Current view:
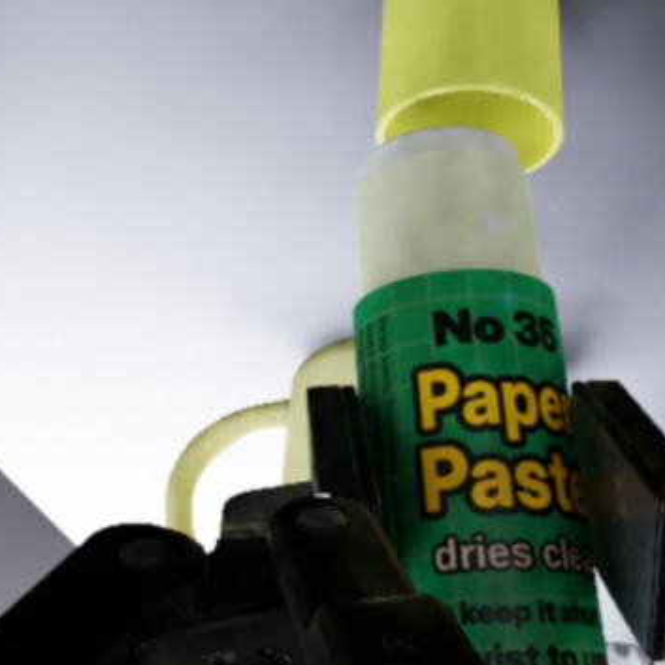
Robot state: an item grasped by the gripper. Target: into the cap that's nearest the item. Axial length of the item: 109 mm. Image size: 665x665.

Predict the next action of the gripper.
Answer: Swing the item's rear end 6 degrees to the left and 4 degrees nearer to the camera, pivoting on its leading end. Shift the item 4.9 mm to the right and 6.8 mm further from the camera. Then guide it straight in.
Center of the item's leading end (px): [436, 163]
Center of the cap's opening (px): [468, 138]
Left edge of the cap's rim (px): [383, 139]
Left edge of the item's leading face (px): [358, 171]
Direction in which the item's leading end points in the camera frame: [-0.02, -0.92, 0.40]
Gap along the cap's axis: 9.0 mm
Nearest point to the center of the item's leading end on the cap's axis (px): [467, 185]
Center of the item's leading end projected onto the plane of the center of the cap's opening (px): [437, 116]
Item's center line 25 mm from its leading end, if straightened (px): [433, 306]
